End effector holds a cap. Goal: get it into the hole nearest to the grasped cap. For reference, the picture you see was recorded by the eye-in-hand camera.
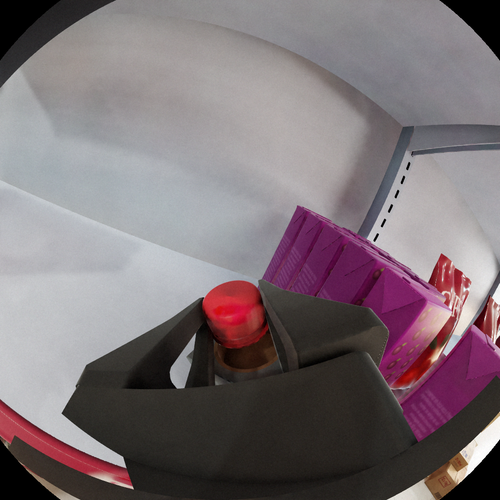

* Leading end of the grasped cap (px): (240, 325)
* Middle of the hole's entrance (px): (249, 341)
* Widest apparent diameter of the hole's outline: 68 px
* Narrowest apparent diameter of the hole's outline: 47 px
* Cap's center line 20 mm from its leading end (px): (230, 297)
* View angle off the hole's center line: 44°
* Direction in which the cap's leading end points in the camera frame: [0.22, 0.87, 0.44]
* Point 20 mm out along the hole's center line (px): (240, 316)
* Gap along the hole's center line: 12.6 mm
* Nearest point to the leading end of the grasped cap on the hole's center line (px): (244, 326)
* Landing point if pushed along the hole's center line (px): (245, 340)
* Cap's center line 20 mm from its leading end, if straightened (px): (230, 296)
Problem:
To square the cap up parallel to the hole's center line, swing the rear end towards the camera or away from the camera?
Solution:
Away
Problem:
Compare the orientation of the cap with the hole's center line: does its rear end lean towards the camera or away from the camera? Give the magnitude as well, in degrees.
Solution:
Towards, 4°
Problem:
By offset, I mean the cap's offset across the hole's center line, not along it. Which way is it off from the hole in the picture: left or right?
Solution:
Left
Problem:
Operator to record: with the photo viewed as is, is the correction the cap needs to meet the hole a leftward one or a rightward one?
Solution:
Rightward
